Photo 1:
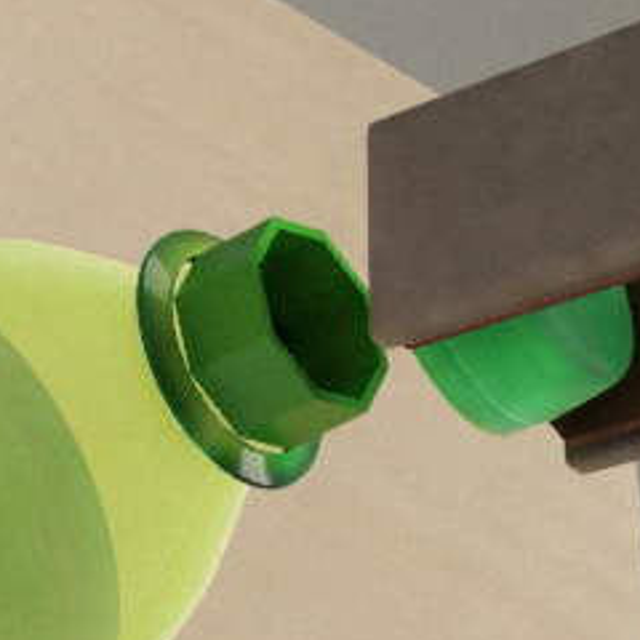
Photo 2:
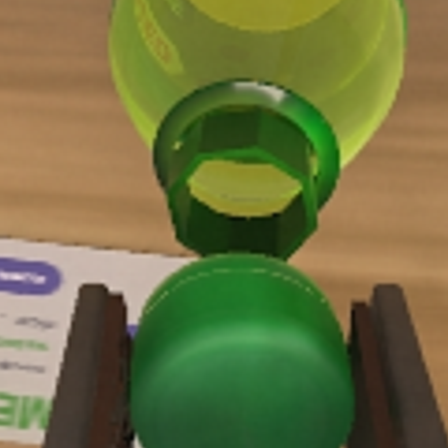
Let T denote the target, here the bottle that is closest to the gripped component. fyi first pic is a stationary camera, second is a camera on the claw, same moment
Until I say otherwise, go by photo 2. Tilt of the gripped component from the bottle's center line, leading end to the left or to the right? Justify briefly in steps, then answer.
Leading end at [237, 337]
10 mm back along its center line: [240, 389]
If it were straight, that would be at [233, 394]
The difference has a component of 6.5 px to the right
At about 7.49 px/mm, that's 6.5 / 7.49 = 0.9 mm
Its tail end leans asin(0.9 / 10) = 5° that way, so its leading end points to the left
=> Left
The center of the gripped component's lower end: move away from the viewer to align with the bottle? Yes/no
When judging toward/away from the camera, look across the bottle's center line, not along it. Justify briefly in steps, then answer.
Photo 2: leading end at [237, 337], bottle at [241, 211]
Photo 1: leading end at [453, 319], bottle at [320, 313]
Let g be the gap along the axis, d the offset away from photo 2's camera, and s the offset to the right in photo 2
s ≈ 1.0 mm
In photo 2 it looks 17.8 mm out along the axis: 0.61 g + 0.79 d = 17.8
In photo 1 it looks 13.0 mm out along the axis: 0.86 g - 0.32 d + 0.4 s = 13.0
Solving: g = 17.9 mm, d = 8.7 mm
=> No
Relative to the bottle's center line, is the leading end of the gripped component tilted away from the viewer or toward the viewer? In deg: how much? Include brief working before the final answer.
Leading end at [237, 337]
10 mm back along its center line: [240, 389]
If it were straight, that would be at [233, 394]
The difference has a component of 4.9 px toward the viewer
At about 5.43 px/mm, that's 4.9 / 5.43 = 0.9 mm
Its tail end leans asin(0.9 / 10) = 5° that way, so its leading end points away from the viewer
=> Away, 5°
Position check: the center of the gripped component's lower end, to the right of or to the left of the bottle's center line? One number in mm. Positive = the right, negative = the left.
1.0
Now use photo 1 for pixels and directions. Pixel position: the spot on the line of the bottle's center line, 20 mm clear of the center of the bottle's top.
[456, 245]
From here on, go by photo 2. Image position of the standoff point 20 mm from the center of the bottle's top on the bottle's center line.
[233, 301]
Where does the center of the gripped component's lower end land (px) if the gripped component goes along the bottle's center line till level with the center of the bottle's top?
[243, 254]
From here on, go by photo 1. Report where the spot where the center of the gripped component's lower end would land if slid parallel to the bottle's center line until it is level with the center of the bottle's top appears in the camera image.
[330, 380]
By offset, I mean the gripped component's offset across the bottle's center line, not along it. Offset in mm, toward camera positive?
4.6 mm
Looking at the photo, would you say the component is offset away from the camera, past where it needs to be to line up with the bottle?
No
